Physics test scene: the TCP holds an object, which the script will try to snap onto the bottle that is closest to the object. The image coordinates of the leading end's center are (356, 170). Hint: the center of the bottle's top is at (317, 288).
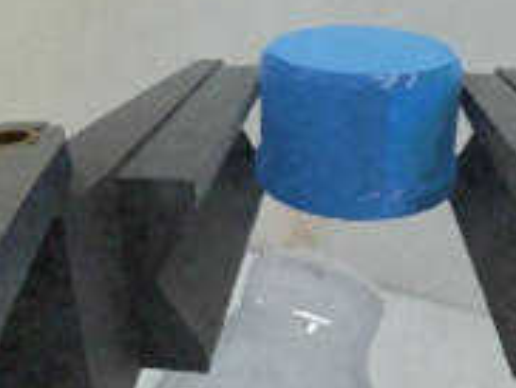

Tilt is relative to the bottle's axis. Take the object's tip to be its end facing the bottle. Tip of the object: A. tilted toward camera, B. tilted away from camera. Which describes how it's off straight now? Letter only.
B

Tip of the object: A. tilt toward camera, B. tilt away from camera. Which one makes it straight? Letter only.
A

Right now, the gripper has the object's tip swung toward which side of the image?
Right

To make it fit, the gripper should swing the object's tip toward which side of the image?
Left

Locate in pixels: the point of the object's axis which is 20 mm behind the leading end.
(361, 52)

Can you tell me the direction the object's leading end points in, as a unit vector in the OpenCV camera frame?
[-0.03, 0.90, 0.43]

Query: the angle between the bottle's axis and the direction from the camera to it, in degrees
55.7 deg

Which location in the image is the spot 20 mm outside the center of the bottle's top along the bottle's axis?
(349, 194)

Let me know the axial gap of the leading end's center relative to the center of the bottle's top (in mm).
25 mm

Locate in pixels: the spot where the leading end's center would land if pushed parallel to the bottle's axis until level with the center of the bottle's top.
(315, 289)
